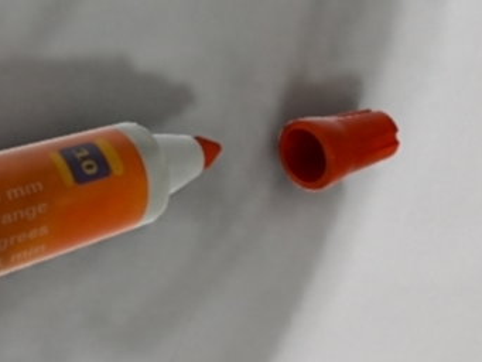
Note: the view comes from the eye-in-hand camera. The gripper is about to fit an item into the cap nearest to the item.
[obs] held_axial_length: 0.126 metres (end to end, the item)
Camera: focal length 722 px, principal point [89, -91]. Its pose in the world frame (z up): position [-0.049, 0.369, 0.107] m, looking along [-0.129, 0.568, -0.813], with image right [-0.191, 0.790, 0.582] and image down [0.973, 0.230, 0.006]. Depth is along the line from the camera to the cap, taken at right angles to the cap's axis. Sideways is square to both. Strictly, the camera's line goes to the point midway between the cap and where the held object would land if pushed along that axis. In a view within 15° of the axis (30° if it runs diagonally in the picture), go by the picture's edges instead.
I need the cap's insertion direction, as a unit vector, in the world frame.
[-0.23, 0.97, 0.00]
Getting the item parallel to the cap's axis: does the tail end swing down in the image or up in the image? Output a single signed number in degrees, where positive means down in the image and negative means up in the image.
-1
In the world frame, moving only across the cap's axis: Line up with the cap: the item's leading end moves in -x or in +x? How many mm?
+x, 7.4 mm
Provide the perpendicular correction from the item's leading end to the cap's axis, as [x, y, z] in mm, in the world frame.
[7.4, 1.7, -2.2]
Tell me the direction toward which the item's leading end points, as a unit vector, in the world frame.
[-0.21, 0.97, -0.07]
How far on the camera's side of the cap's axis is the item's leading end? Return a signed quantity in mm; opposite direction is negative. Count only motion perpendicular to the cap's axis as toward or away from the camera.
5.4
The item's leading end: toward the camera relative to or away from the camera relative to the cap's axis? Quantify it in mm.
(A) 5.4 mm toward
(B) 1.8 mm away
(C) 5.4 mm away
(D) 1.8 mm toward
A
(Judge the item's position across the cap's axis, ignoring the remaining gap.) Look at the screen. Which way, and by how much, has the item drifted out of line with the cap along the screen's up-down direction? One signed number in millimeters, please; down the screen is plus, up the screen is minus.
-5.8 mm
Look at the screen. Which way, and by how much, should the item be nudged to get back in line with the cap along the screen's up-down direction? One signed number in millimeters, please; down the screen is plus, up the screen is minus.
+5.8 mm
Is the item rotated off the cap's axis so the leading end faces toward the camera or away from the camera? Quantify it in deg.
away, 4 degrees
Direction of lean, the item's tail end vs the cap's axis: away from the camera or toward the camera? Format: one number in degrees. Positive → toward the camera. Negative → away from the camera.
4
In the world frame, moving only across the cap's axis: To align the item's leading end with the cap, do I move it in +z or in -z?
-z
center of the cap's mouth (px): [304, 155]
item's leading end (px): [219, 147]
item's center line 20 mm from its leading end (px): [144, 169]
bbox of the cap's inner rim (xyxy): [283, 129, 325, 182]
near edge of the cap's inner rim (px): [323, 150]
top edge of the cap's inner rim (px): [294, 129]
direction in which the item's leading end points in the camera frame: [0.77, 0.02, 0.64]
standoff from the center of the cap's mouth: 27.8 mm
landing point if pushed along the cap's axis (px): [312, 122]
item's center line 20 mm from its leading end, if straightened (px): [138, 168]
